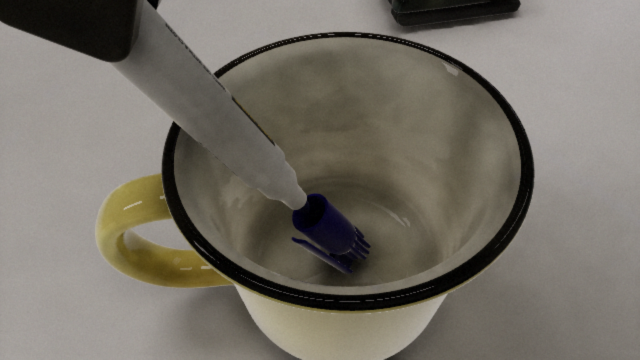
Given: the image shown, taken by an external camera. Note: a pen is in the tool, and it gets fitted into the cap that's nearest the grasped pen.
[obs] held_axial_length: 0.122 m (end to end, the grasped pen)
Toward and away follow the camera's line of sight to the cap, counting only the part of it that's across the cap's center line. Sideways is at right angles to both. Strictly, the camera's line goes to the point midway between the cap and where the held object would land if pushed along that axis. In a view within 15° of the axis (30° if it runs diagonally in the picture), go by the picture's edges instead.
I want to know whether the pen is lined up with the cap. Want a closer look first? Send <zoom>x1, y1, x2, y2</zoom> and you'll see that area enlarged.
<zoom>260, 160, 360, 260</zoom>
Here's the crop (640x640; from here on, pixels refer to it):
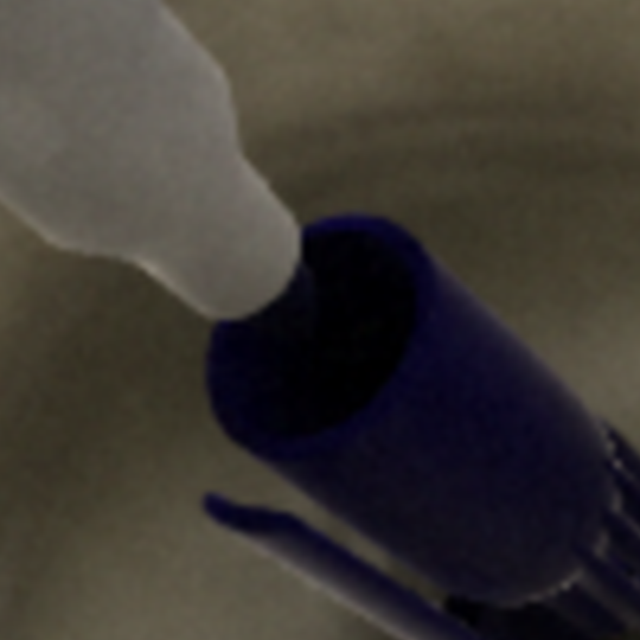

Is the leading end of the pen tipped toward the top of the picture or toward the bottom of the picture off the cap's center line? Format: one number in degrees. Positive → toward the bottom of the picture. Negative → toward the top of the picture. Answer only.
4

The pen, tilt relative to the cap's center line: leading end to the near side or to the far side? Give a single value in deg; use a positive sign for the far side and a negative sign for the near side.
2

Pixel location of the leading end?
x=308, y=326

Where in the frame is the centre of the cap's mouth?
x=316, y=332

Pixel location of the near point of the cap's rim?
x=383, y=387

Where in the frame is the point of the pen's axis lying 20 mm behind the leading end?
x=120, y=140

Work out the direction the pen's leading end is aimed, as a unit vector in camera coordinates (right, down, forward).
[0.45, 0.53, 0.72]

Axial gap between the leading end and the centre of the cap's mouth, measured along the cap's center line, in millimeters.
0.8 mm

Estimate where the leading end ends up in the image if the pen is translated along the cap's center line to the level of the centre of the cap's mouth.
x=316, y=333

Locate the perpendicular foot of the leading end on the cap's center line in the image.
x=308, y=325
